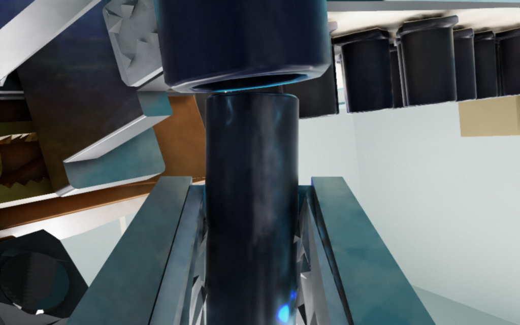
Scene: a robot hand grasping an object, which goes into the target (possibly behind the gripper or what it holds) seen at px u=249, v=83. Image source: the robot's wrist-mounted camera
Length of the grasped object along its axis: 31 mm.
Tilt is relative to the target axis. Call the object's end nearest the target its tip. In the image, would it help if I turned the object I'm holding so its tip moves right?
No
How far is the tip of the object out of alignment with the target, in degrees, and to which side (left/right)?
7 degrees, right
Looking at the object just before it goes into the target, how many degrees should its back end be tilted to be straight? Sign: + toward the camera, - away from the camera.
-3°
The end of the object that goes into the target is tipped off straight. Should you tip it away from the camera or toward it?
toward
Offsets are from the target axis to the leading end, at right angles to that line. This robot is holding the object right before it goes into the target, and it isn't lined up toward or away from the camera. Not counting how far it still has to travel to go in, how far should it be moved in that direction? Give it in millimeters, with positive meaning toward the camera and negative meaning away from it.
+8.6 mm
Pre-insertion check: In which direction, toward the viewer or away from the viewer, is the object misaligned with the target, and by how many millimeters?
Away from the viewer, 8.6 mm
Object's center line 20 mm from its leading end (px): x=251, y=244
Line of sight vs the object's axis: 84°
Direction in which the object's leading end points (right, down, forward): [0.00, -1.00, -0.03]
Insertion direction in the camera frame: [-0.11, -0.99, -0.08]
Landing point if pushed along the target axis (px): x=251, y=88
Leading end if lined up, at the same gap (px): x=250, y=92
